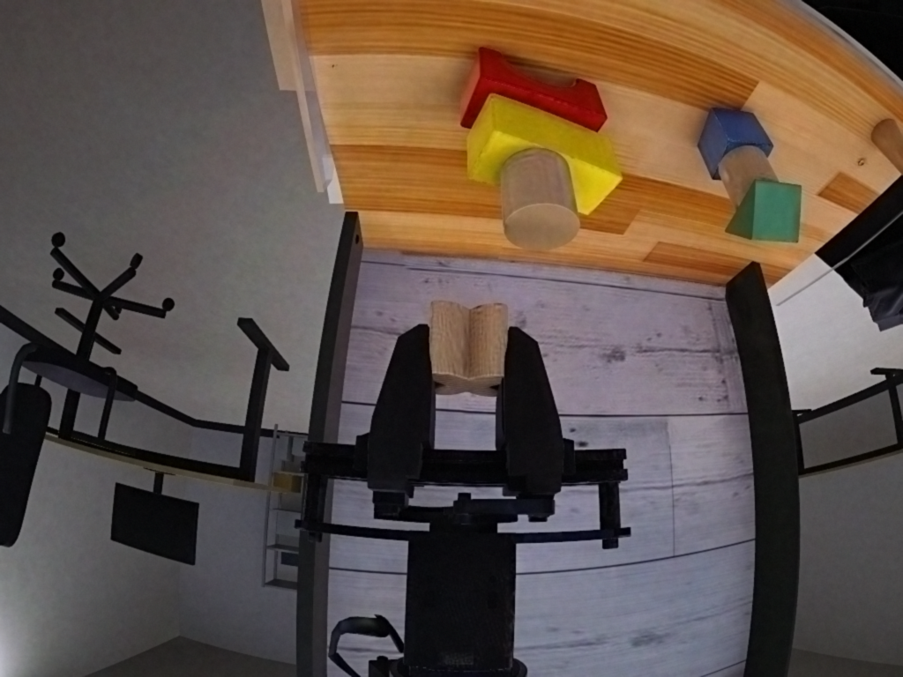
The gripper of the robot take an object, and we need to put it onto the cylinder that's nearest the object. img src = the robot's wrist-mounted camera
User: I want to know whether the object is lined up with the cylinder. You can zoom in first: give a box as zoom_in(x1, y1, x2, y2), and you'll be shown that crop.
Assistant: zoom_in(320, 110, 620, 410)
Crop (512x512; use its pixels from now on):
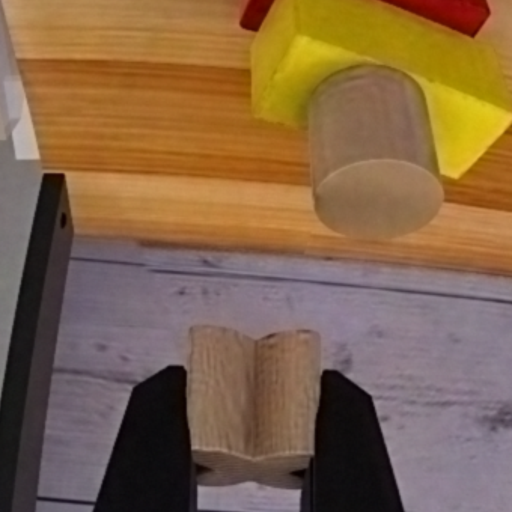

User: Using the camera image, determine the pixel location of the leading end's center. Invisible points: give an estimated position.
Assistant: (253, 355)

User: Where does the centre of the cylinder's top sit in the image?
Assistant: (378, 203)

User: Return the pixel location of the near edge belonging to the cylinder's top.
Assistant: (381, 160)

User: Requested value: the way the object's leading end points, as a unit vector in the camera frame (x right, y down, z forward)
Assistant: [0.04, -0.92, 0.38]

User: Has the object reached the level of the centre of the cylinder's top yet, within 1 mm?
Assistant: No

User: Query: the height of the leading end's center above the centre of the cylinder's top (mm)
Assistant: 32 mm

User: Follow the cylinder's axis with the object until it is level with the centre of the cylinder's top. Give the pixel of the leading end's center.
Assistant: (255, 227)

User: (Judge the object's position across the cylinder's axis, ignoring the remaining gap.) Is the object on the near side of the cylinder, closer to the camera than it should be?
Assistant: No

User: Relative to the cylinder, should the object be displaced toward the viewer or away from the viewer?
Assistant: Toward the viewer

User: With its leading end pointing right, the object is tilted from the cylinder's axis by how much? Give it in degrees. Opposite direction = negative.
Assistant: 0

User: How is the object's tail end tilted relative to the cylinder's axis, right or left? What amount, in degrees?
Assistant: 0 deg
